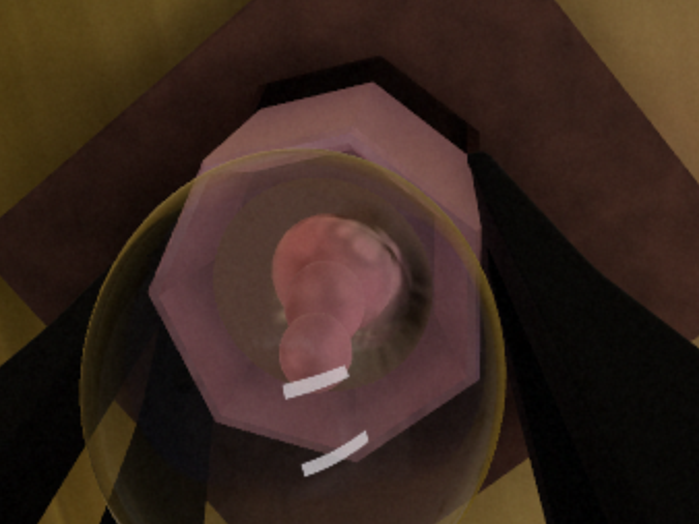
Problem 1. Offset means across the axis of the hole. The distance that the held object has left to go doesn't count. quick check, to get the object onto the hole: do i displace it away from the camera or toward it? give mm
toward the camera, 2 mm
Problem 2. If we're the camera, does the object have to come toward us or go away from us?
toward us
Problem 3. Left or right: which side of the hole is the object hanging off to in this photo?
left
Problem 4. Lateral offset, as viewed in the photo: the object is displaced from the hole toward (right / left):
Left
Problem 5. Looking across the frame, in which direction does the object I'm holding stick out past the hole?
To the left.
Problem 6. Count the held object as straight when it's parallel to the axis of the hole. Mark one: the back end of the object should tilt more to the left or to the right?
right
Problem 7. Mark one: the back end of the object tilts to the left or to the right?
left
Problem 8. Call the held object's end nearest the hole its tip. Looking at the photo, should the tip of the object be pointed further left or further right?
It should be pointed further left.
